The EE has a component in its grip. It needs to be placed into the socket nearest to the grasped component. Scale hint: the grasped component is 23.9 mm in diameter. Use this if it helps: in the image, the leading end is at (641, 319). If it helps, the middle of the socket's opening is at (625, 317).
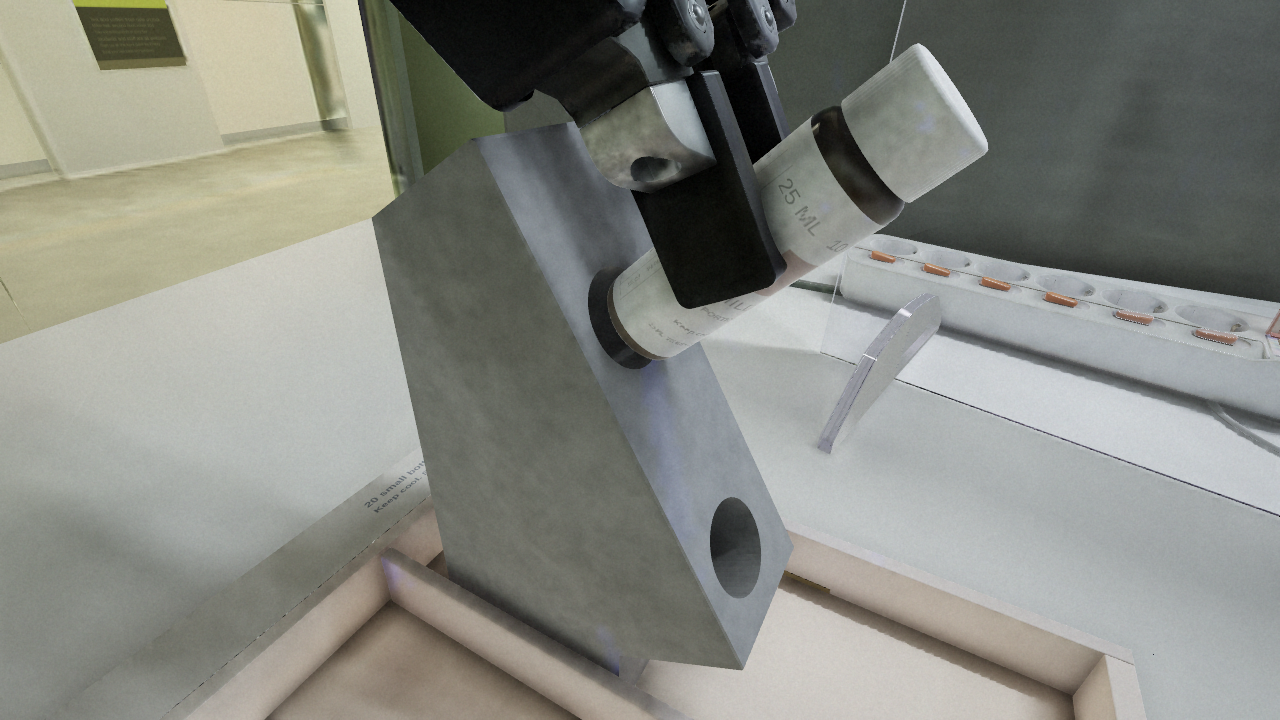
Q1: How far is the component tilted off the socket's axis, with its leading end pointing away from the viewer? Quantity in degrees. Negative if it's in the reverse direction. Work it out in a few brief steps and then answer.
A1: If it were straight, the component would be seen about 54° from end-on
It's seen about 52° from end-on
Its back end leans 54 - 52 = 2° toward the viewer, so its leading end points away from the viewer
Answer: 2
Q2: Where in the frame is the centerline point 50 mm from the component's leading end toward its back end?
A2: (809, 199)
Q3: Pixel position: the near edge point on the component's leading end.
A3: (612, 331)
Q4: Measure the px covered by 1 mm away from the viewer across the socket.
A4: 2.4
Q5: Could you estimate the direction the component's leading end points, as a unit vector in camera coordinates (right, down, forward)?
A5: [-0.64, 0.42, 0.64]
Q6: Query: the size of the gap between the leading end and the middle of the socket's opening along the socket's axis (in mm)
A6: 3.7 mm
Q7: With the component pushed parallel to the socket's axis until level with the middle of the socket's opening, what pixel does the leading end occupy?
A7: (630, 323)
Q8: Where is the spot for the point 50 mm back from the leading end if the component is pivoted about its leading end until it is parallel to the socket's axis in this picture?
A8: (837, 250)
